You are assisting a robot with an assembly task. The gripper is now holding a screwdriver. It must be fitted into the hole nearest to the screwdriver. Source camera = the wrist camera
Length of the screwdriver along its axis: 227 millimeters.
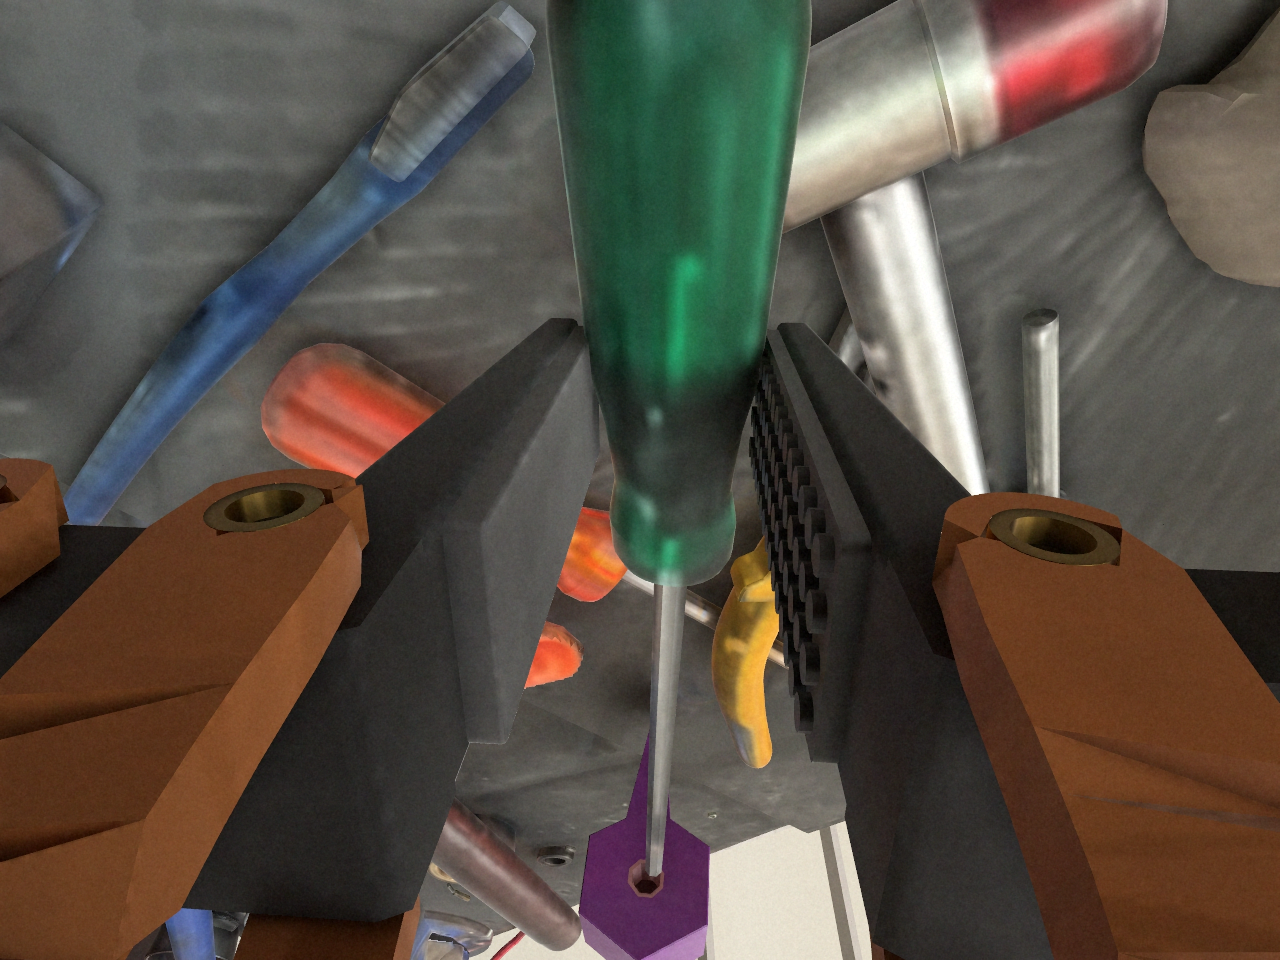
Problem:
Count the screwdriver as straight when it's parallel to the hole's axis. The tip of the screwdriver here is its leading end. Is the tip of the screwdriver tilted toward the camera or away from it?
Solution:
toward
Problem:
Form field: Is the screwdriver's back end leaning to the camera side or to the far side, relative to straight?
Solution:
The back end leans 3° to the far side.
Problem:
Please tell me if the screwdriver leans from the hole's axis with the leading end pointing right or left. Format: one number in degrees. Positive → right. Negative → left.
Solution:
-1
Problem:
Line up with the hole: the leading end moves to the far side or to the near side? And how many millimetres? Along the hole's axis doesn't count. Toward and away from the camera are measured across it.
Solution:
4.8 mm to the far side
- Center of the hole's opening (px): [645, 878]
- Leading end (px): [653, 868]
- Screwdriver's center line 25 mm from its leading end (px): [654, 830]
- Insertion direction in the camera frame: [0.02, 0.73, 0.69]
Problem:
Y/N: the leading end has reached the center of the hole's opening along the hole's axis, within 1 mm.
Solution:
No
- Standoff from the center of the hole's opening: 22.3 mm
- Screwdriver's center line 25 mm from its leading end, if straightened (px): [653, 835]
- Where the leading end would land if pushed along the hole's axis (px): [654, 894]
